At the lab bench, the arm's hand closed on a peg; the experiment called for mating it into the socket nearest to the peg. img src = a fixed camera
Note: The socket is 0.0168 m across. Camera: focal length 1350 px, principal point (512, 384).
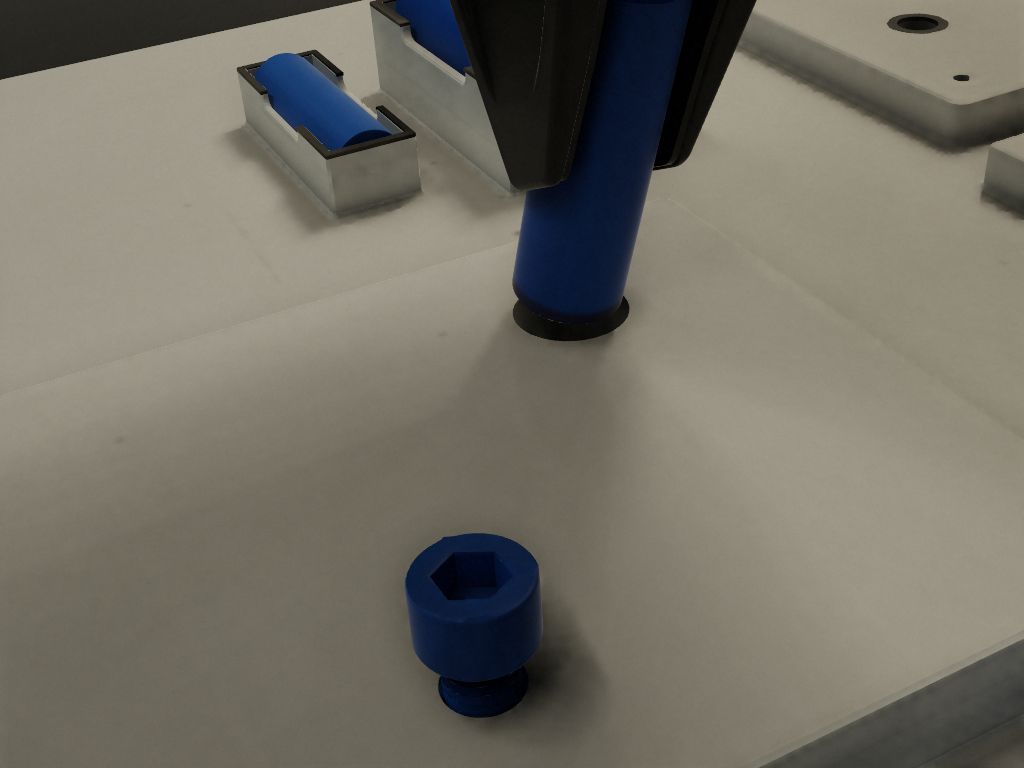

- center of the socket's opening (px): (570, 309)
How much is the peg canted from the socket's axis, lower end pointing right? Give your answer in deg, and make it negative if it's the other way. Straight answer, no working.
-11
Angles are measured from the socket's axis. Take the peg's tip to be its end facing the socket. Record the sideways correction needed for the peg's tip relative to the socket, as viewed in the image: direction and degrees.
Right, 11°
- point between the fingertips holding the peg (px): (606, 175)
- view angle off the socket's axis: 59 deg
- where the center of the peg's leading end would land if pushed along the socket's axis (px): (567, 309)
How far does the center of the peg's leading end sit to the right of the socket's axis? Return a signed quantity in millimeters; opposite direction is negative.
-0.4
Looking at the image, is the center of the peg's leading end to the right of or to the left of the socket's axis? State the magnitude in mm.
0.4 mm left
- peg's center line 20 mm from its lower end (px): (590, 175)
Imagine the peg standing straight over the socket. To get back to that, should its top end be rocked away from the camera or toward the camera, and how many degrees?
Away from the camera, 9 degrees.
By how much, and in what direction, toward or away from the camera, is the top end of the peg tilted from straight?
9° toward the camera
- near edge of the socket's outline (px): (572, 340)
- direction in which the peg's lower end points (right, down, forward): [-0.13, 0.72, 0.68]
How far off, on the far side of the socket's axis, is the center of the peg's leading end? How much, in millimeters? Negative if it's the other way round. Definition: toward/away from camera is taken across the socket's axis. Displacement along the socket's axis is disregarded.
0.0
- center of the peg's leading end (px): (566, 290)
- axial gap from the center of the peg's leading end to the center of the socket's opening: 3.2 mm
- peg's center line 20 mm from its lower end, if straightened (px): (561, 163)
